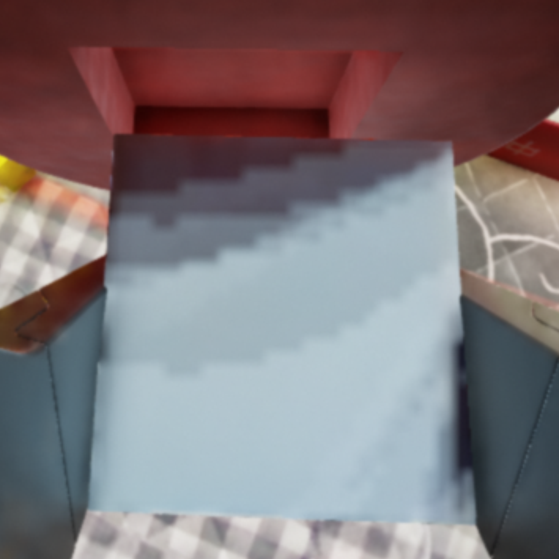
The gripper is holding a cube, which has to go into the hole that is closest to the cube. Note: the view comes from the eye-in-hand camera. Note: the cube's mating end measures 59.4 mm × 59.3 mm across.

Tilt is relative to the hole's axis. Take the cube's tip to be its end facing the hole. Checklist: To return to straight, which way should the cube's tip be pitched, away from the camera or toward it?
The tip should be pitched 6° away from the camera.

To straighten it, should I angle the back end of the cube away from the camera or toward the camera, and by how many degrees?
Toward the camera, 6 degrees

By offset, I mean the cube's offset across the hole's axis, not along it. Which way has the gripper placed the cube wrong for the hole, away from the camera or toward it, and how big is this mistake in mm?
Away from the camera, 2.8 mm.

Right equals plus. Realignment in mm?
-8.3 mm

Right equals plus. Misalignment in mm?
8.3 mm

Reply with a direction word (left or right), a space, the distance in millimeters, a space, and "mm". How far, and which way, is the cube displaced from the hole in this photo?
right 8.3 mm
